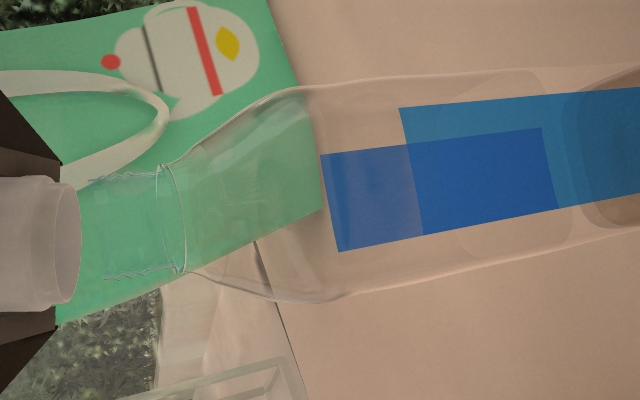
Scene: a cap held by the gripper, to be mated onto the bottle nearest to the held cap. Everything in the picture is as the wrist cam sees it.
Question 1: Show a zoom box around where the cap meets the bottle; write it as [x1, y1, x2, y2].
[0, 130, 190, 320]
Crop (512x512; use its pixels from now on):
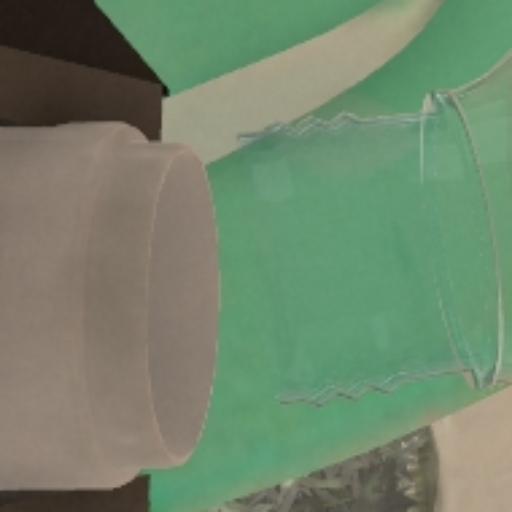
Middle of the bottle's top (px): (282, 266)
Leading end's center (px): (186, 303)
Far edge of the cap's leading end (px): (220, 302)
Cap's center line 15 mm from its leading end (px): (6, 304)
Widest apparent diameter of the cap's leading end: 325 px
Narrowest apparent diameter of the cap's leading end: 77 px
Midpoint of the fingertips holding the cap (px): (22, 308)
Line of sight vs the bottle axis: 86°
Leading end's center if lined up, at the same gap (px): (182, 281)
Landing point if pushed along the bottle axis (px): (285, 287)

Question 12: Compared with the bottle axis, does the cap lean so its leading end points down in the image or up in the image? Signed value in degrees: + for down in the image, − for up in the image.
9

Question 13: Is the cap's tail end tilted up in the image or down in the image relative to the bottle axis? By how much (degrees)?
Up, 9°

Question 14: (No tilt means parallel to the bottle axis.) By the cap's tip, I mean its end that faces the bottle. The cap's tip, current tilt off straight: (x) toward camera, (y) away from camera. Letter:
x

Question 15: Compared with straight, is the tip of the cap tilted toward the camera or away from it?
The tip is tilted 13° toward the camera.

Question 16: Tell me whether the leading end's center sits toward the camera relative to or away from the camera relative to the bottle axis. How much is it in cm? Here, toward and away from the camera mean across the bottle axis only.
Unclear from this view: somewhere between 0.90 cm toward and 0.50 cm away. I'd look again from closer, or from another side.
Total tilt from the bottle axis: 16°
